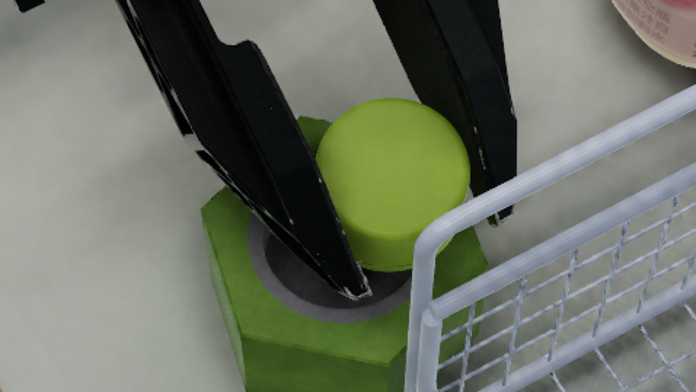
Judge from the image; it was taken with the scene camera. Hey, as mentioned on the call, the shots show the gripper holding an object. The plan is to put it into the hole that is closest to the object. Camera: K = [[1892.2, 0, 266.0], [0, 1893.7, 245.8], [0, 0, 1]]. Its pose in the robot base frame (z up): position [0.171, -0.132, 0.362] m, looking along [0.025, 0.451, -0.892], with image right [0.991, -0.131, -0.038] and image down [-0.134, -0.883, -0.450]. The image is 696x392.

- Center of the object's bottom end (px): (386,201)
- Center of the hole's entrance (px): (343,235)
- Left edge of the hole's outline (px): (262,234)
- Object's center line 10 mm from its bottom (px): (390,182)
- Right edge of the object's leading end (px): (461,203)
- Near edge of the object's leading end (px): (384,272)
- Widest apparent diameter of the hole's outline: 161 px
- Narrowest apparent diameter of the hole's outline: 143 px
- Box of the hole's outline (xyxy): [262, 165, 423, 308]
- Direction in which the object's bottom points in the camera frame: [-0.01, 0.33, 0.94]
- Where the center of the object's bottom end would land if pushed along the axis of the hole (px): (386,212)
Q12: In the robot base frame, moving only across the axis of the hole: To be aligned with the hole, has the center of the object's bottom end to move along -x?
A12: Yes
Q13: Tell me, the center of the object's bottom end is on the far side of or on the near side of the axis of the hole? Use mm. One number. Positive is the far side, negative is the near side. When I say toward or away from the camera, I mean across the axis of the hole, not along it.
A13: 5
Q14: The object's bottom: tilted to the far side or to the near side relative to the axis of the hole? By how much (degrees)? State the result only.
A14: 7° to the far side
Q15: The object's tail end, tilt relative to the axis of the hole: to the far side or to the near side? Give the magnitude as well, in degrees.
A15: 7° to the near side
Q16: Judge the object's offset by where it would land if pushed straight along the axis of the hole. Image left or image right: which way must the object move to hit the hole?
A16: Image left
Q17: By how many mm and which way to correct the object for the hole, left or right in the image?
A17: 8 mm left
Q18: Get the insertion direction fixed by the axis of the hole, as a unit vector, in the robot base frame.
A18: [0.00, 0.00, -1.00]
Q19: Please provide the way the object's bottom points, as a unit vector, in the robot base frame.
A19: [-0.03, 0.13, -0.99]
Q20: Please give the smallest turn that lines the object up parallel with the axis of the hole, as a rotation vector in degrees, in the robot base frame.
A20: [-8, -2, 0]
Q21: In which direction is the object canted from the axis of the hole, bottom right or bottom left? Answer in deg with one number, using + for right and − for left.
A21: -3
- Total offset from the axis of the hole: 10 mm
